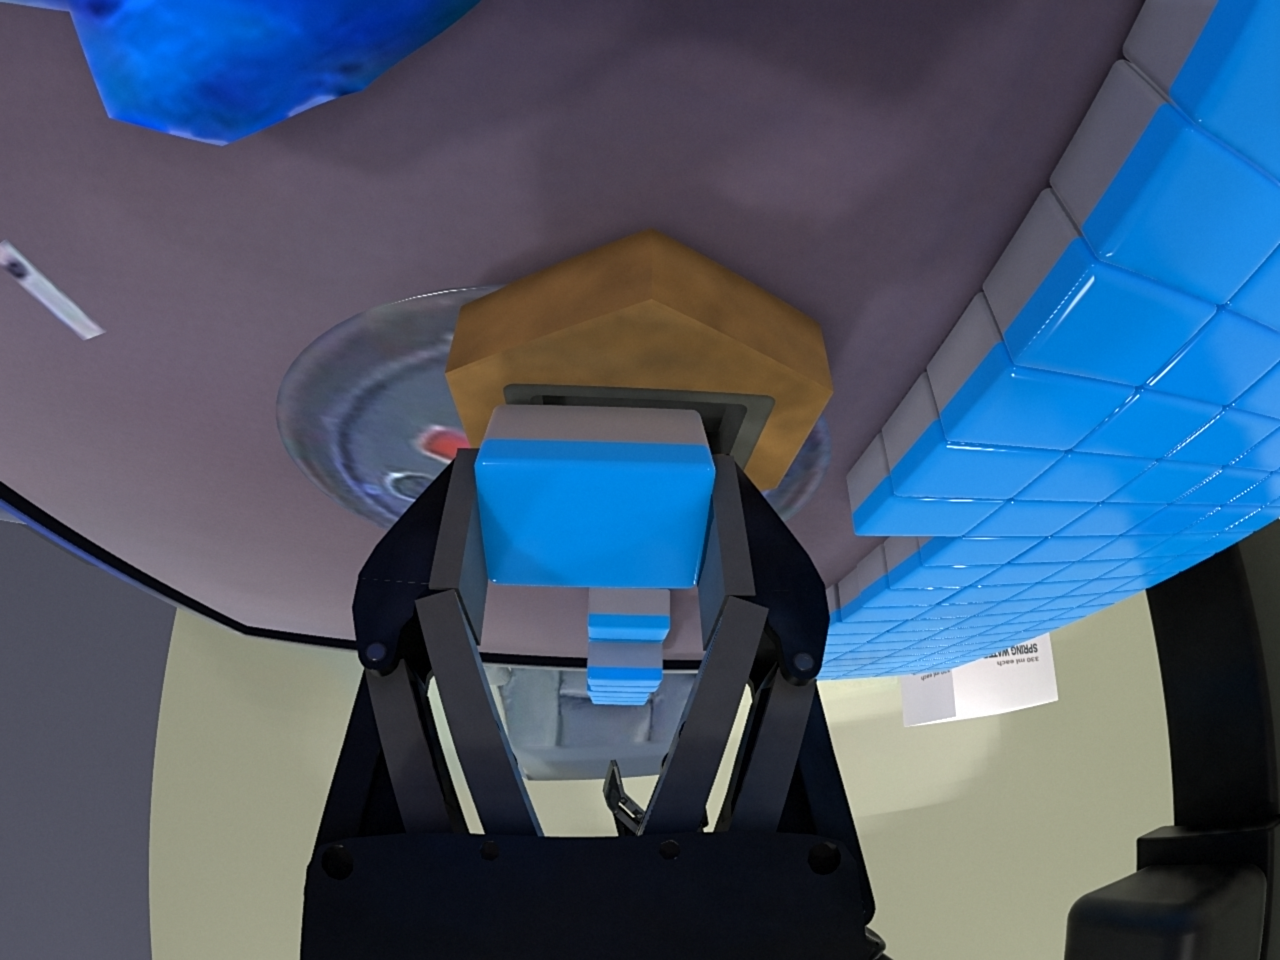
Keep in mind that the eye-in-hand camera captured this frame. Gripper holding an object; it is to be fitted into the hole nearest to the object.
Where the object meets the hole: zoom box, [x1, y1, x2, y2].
[280, 200, 860, 780]
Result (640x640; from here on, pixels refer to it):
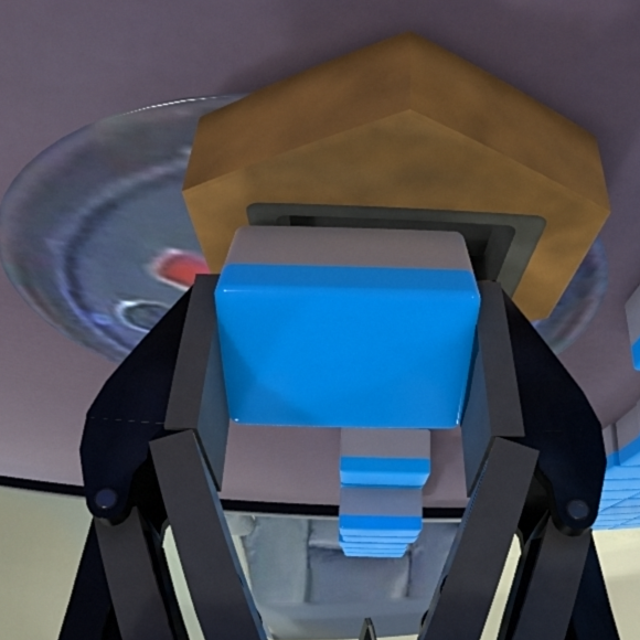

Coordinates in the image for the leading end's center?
[347, 294]

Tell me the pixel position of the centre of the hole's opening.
[392, 264]

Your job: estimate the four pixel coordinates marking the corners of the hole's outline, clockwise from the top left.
[274, 214], [518, 225], [486, 305], [288, 297]

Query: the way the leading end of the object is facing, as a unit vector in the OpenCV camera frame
[-0.05, -0.56, 0.83]

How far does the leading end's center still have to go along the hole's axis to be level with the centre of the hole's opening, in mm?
12 mm

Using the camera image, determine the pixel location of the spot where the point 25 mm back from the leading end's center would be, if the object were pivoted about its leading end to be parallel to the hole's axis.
[343, 395]

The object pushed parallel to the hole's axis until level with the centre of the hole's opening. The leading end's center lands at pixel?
[350, 251]

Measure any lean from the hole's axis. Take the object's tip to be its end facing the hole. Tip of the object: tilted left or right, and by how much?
Left by 1.7°

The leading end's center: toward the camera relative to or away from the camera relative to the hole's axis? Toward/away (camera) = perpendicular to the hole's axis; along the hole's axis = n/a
Toward

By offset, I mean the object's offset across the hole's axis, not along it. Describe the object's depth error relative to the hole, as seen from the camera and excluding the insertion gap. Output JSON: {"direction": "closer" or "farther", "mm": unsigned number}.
{"direction": "closer", "mm": 6}

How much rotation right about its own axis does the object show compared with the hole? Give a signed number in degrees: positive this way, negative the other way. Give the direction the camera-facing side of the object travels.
0.3

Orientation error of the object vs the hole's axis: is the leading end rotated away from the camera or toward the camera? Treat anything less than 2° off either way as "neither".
Away

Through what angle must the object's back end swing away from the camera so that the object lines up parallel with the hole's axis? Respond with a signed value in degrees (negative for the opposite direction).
29.6
